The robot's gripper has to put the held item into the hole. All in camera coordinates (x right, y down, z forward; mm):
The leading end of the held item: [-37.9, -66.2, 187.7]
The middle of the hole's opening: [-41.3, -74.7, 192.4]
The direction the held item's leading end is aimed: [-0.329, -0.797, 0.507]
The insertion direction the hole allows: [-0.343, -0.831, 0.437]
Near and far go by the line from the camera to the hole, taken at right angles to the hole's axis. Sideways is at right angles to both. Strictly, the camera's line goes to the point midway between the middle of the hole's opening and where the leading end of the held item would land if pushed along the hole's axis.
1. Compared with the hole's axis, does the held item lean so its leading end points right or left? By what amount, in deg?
Right, 0.3°
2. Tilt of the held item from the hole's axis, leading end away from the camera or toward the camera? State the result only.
Away
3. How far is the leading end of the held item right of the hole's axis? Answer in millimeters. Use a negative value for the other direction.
-0.1
